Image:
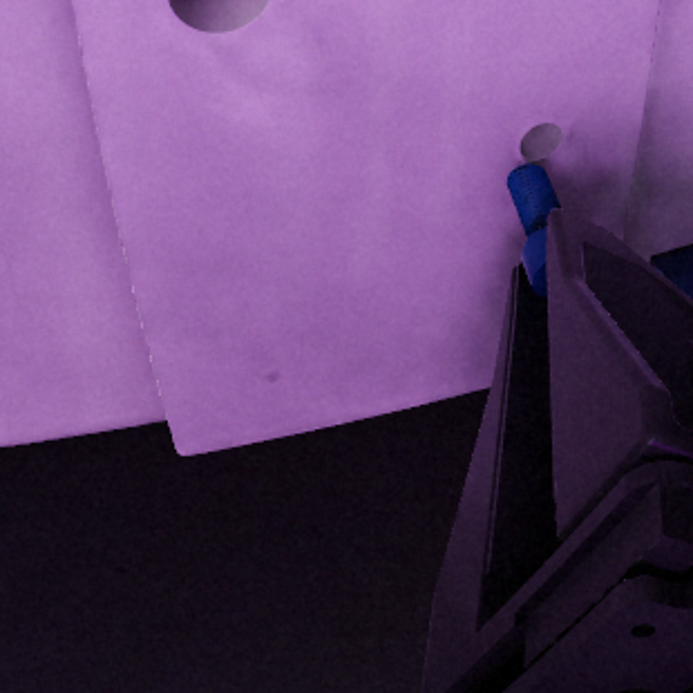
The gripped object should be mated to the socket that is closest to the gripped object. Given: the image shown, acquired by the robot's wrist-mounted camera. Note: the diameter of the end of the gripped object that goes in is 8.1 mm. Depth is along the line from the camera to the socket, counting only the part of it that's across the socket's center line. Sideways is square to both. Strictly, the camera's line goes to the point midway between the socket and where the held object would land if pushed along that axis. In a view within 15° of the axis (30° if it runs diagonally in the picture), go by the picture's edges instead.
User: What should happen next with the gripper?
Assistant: Swing the gripped object's rear end 7 degrees right and 5 degrees farther from the camera, pivoting on its leading end. Move the gripped object 6.3 mm right and 2.9 mm closer to the camera. Then guide it straight in.
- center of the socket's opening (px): (541, 142)
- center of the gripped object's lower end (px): (526, 178)
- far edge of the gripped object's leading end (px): (534, 191)
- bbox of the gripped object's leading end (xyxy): [506, 162, 546, 194]
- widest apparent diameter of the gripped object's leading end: 41 px
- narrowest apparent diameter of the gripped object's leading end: 30 px
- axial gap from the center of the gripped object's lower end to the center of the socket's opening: 3.4 mm
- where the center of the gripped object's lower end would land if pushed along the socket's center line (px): (520, 168)
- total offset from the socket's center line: 7.0 mm
